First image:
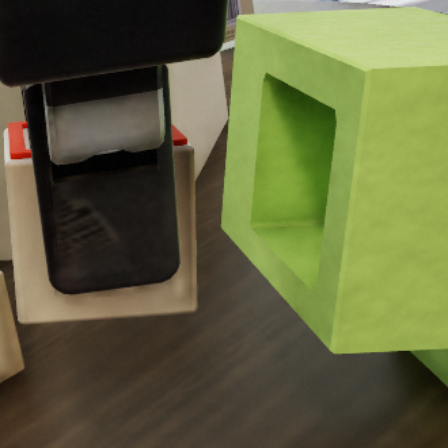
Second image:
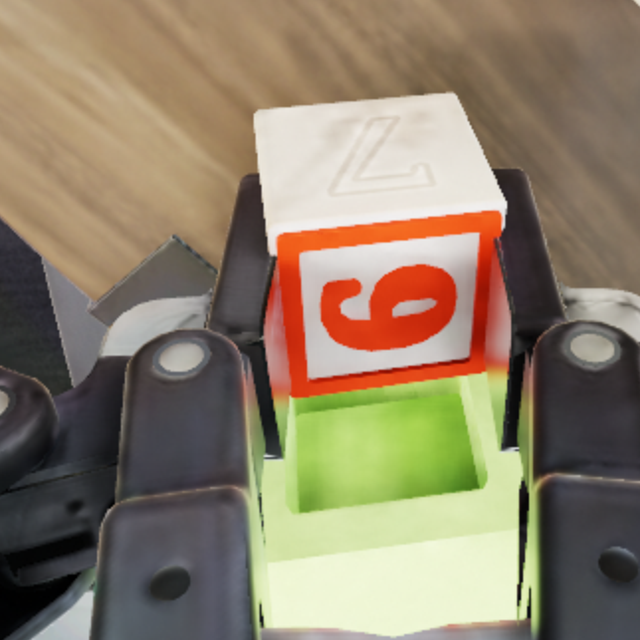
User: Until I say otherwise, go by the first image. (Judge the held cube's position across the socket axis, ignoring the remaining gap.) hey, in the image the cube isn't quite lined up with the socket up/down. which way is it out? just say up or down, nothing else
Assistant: down

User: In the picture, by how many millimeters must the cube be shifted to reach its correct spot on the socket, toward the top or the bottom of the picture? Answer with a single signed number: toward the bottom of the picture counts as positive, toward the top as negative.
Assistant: -4 mm

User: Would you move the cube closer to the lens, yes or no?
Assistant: Yes

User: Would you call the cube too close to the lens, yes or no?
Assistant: No

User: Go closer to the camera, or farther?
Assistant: Closer.

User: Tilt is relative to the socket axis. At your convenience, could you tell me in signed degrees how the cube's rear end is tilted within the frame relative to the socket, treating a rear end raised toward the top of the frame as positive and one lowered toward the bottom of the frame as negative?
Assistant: -1.9°

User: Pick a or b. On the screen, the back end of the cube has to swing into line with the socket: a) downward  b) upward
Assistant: b

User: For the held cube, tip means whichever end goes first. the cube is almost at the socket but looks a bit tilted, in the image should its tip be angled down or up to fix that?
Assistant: its tip should be angled down.

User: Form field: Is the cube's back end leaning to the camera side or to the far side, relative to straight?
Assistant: The back end leans 5.2° to the far side.
